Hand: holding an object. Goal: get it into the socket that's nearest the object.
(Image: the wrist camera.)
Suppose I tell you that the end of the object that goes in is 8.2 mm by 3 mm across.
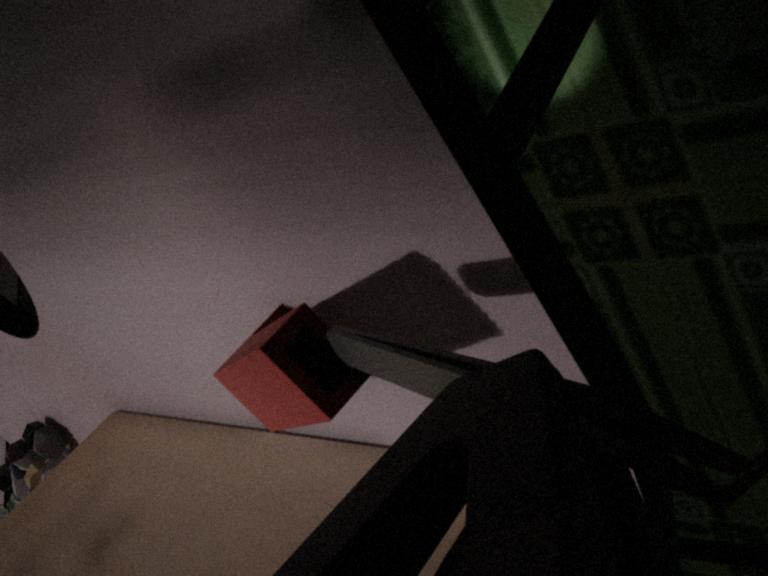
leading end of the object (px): (336, 343)
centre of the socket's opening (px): (318, 361)
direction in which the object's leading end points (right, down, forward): [-0.44, -0.07, 0.90]
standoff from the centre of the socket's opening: 0.33 cm
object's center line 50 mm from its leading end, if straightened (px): (451, 292)
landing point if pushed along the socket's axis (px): (330, 345)

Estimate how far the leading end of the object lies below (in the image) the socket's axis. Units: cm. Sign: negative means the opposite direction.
-0.18

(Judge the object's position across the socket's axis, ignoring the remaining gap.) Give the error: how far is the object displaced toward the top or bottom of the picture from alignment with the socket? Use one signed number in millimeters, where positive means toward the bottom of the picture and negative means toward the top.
-1.8 mm

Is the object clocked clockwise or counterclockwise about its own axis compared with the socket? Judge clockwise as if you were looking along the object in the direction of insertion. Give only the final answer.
clockwise

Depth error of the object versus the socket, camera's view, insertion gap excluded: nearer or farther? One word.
farther

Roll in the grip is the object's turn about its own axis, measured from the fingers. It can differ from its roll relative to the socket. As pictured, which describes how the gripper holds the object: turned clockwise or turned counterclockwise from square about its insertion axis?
It's held turned clockwise from square.

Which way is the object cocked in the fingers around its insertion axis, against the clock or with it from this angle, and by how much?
With the clock, 10.5°

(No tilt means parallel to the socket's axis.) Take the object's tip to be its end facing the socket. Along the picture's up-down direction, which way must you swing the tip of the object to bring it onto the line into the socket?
Downward

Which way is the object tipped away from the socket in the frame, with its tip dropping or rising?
rising
